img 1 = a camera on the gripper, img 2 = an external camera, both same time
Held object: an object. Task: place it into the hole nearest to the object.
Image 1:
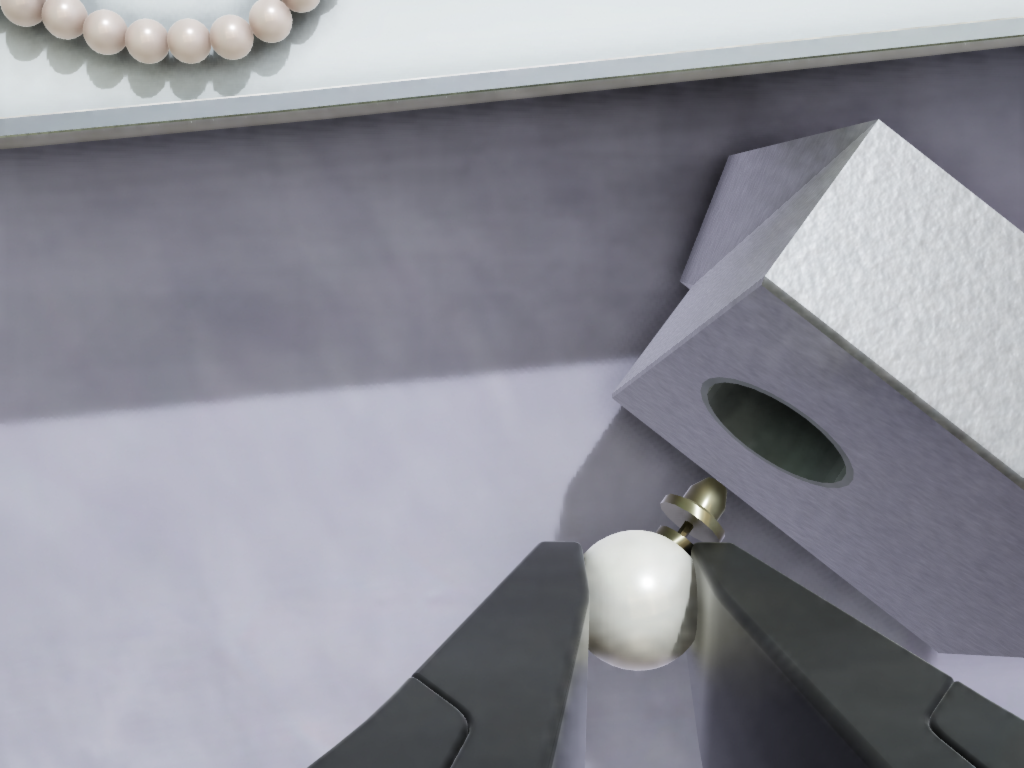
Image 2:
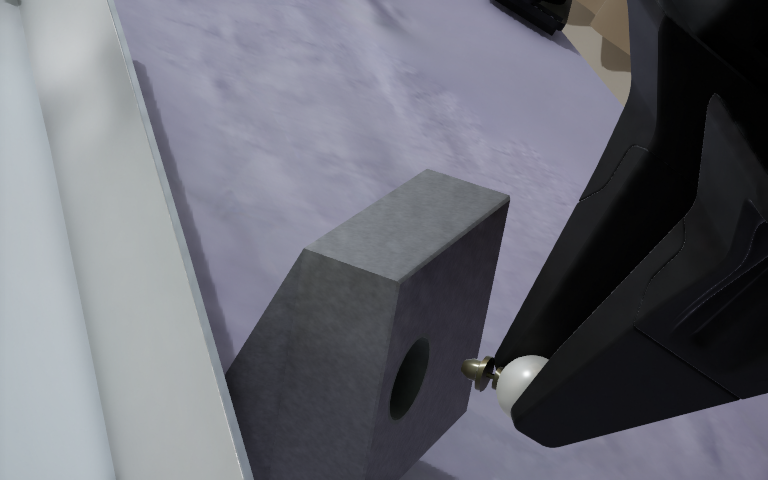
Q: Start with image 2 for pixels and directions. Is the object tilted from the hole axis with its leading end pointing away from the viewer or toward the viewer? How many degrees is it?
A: Away, 0.5 degrees

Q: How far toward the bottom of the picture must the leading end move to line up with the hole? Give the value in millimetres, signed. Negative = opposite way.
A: +5.8

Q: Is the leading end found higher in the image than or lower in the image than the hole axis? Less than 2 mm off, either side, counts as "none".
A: Higher

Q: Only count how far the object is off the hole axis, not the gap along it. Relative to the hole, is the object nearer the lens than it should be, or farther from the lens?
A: Nearer

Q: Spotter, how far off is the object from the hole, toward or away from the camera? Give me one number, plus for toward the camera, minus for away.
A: +7.7 mm

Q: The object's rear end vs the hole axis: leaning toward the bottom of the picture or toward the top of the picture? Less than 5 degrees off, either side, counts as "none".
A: none
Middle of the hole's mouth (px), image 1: (774, 433)
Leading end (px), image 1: (717, 483)
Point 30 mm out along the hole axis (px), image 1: (616, 664)
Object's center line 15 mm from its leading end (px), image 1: (630, 608)
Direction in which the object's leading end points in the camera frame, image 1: [0.60, -0.76, 0.27]
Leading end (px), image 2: (462, 365)
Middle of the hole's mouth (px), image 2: (409, 378)
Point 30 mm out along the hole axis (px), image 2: (554, 433)
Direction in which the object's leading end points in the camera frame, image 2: [-0.89, -0.30, 0.35]
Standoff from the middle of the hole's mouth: 11.2 mm
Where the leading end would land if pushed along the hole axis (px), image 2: (409, 345)
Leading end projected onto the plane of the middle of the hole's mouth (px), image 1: (778, 395)
